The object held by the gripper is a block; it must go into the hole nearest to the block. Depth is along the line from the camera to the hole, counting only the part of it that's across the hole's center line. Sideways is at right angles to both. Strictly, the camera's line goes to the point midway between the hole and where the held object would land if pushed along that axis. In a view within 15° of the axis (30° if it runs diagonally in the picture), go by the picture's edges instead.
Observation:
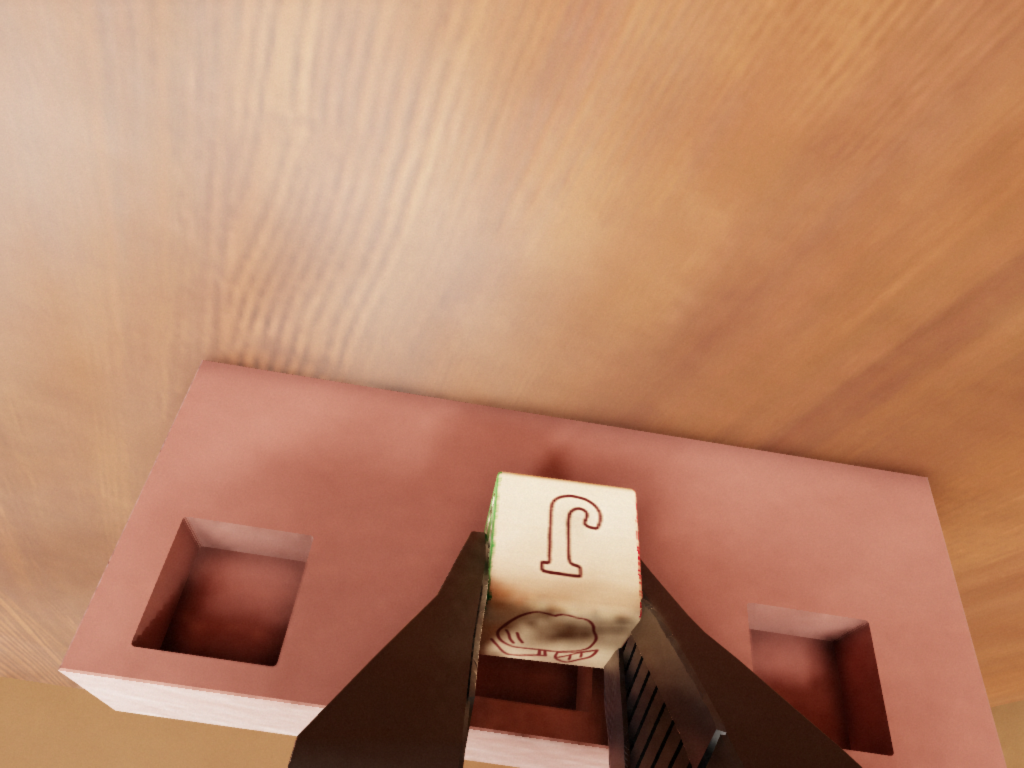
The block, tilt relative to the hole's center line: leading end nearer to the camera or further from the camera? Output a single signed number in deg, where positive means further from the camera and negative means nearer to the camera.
-4.5
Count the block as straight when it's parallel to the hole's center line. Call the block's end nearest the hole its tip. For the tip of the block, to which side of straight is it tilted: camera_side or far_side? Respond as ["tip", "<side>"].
["tip", "camera_side"]
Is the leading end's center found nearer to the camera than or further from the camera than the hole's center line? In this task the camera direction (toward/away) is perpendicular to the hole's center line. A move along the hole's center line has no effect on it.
further
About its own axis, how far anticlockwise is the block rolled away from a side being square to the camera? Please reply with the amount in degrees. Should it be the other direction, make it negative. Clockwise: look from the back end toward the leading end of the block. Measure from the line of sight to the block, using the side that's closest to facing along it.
19.3
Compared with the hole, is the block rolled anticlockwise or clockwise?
anticlockwise
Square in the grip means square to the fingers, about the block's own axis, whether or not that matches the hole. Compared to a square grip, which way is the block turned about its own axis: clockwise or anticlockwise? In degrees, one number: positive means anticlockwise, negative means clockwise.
1.0
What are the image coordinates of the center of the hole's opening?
x=527, y=632
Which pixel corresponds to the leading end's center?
x=541, y=599
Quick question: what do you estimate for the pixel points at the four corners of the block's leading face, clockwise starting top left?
x=482, y=534, x=604, y=550, x=607, y=671, x=470, y=655
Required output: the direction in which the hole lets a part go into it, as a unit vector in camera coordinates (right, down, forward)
[-0.13, 0.58, 0.80]
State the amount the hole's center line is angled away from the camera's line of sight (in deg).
19.0
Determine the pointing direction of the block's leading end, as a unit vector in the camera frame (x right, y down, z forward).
[-0.14, 0.64, 0.75]
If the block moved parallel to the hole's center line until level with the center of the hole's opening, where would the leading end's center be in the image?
x=539, y=605
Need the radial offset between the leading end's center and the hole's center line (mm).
7.1
